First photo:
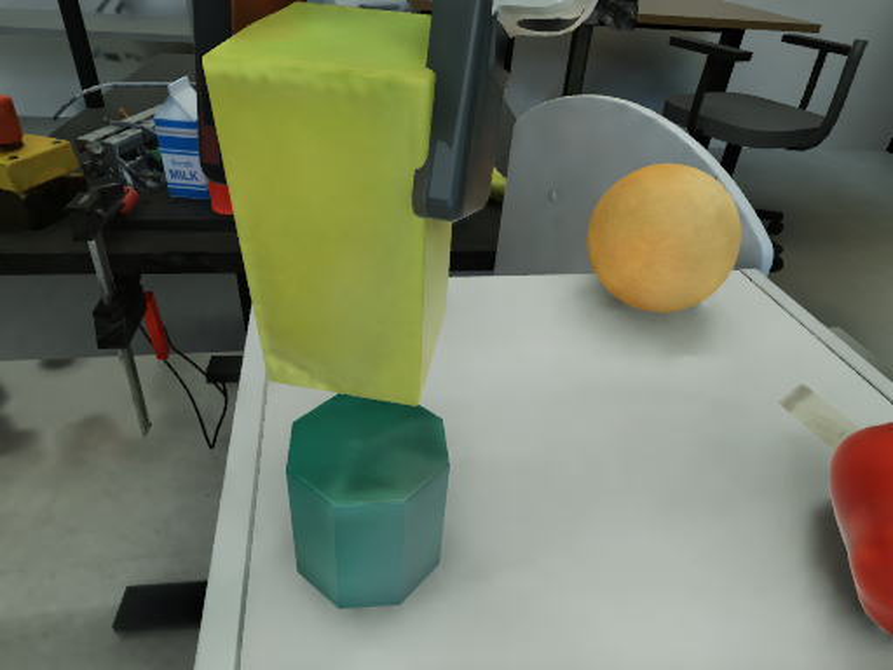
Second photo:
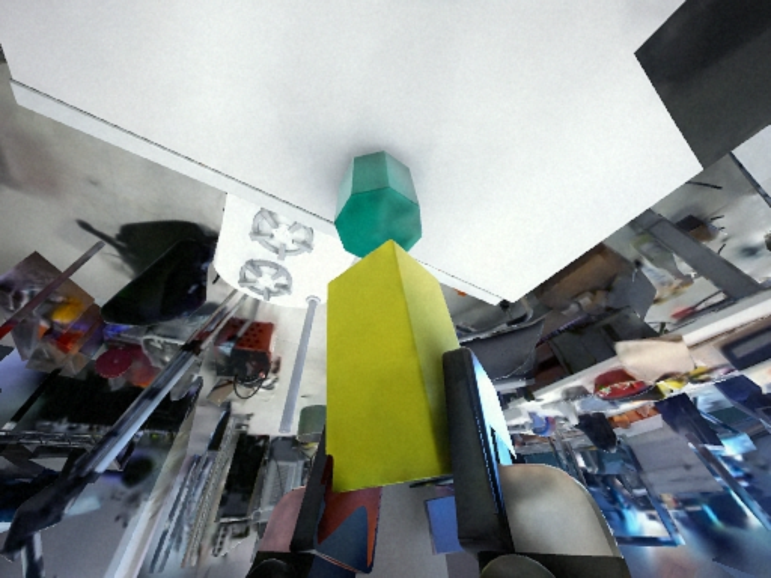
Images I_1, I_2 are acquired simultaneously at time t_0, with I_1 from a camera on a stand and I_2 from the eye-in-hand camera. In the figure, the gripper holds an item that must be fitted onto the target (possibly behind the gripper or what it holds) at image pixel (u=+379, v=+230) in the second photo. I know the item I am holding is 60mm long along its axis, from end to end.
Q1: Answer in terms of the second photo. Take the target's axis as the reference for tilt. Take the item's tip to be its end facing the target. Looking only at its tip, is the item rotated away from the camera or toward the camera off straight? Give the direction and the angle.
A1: Toward the camera, 6°
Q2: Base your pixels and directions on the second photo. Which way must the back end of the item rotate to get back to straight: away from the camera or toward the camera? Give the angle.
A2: Toward the camera, 6°
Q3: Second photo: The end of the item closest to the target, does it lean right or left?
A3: It leans left.
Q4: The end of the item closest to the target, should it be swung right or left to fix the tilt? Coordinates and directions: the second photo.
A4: It should be swung right.
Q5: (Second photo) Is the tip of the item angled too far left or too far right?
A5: Too far left
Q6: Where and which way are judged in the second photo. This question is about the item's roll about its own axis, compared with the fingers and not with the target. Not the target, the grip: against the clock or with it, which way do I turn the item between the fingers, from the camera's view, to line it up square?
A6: with
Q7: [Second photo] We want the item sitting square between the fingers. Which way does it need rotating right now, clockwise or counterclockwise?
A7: It needs rotating clockwise, by 6°.
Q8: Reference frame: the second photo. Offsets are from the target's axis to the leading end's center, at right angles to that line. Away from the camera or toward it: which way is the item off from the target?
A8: away
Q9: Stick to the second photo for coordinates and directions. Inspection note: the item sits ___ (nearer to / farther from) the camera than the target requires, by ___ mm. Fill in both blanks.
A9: Farther from, 1.8 mm
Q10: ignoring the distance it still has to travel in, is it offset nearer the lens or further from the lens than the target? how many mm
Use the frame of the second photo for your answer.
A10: further from the lens, 1.8 mm
